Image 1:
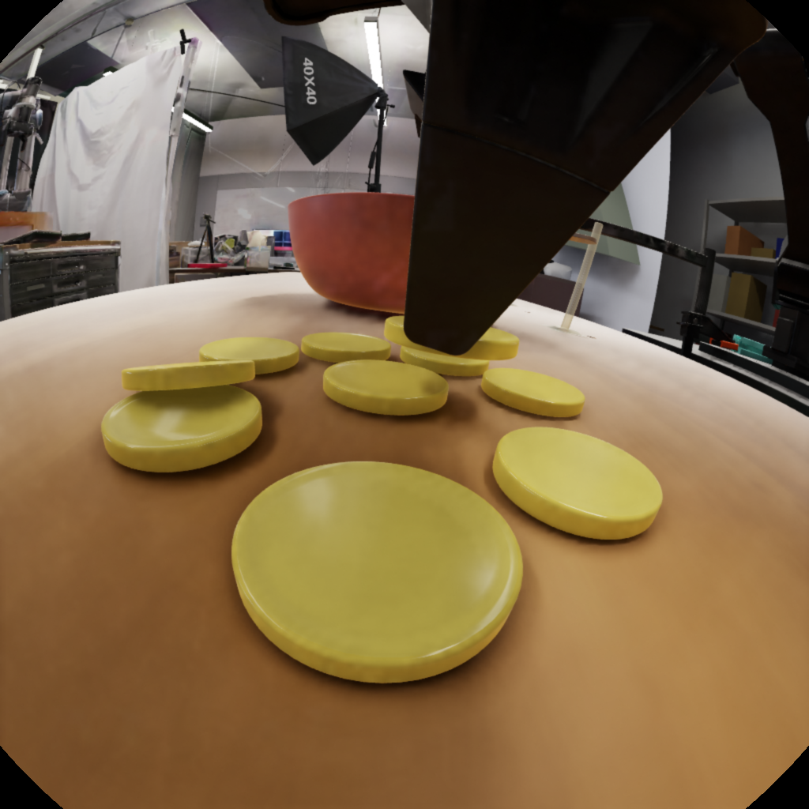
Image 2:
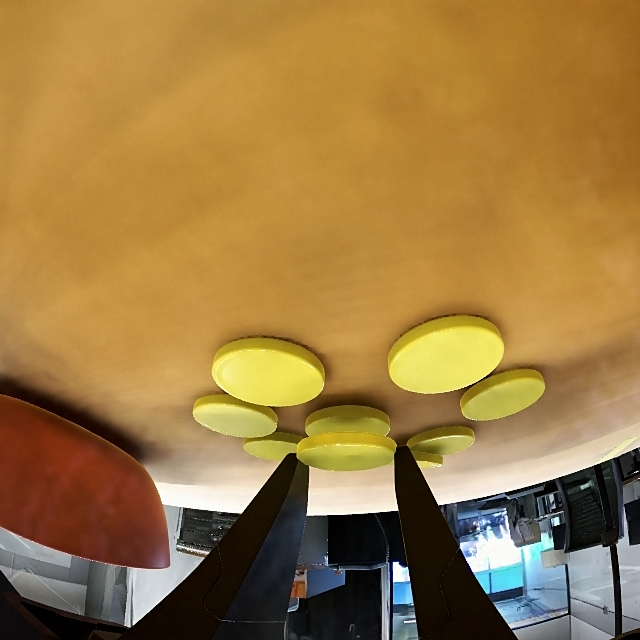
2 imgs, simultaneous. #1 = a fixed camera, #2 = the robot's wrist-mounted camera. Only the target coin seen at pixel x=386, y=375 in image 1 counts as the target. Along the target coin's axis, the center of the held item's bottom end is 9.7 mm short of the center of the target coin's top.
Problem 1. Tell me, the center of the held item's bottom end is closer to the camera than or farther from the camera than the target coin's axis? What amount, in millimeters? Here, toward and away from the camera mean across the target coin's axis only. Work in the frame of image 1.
2 mm closer
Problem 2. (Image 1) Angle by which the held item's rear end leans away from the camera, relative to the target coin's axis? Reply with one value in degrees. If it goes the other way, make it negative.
0.8
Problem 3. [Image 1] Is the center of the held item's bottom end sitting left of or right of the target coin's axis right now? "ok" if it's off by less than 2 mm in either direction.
right
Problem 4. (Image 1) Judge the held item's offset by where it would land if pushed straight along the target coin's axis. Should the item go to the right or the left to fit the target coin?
It should go to the left.
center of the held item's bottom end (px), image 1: [450, 343]
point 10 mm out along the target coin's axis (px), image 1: [391, 332]
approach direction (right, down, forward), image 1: [-0.12, 0.93, 0.36]
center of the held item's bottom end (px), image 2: [346, 447]
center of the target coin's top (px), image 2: [347, 432]
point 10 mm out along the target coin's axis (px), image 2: [347, 460]
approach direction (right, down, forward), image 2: [0.02, -0.76, 0.65]
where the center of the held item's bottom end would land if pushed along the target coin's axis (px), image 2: [346, 417]
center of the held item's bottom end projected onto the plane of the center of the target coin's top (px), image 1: [443, 386]
